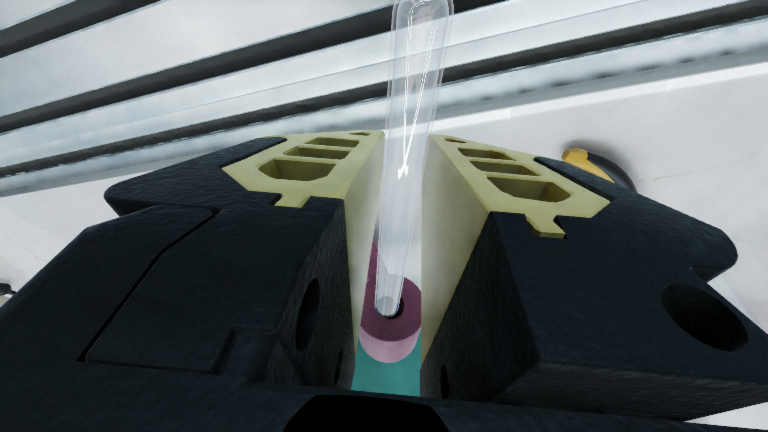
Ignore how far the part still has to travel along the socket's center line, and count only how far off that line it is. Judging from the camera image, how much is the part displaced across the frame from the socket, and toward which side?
2.2 mm toward the left
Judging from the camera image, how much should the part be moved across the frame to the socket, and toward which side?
2.2 mm toward the right
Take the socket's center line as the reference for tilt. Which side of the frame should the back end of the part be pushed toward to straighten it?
Left
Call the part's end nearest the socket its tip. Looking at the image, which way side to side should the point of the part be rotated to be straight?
Right
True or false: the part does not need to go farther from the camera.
False
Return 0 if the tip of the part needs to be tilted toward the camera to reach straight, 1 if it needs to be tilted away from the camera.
1
